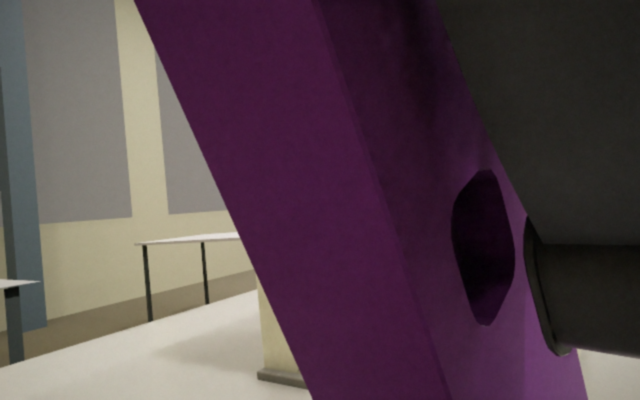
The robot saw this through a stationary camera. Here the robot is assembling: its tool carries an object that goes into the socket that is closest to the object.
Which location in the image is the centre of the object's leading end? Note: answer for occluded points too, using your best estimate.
[552, 260]

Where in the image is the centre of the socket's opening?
[487, 243]

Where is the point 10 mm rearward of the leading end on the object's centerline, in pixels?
[621, 262]

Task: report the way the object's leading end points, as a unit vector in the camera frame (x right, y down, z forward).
[-0.69, 0.06, 0.72]

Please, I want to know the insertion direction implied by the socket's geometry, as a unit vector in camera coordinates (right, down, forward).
[-0.74, 0.08, 0.67]

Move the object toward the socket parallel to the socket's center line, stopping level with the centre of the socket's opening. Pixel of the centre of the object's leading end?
[482, 259]

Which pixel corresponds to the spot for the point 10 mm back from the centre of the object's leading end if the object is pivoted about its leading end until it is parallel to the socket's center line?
[621, 260]

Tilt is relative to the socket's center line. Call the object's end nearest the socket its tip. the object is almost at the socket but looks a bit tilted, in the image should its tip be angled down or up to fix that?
its tip should be angled down.

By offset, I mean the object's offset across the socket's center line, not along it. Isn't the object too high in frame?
No

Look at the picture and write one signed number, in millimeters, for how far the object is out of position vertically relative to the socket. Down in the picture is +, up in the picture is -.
+3.1 mm

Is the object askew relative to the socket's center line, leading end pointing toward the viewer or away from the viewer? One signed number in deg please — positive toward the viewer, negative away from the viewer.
-4

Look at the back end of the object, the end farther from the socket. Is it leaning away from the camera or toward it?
Toward it

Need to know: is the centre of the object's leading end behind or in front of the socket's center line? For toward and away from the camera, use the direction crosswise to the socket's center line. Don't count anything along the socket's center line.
in front

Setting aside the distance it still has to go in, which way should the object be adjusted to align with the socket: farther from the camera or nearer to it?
Farther
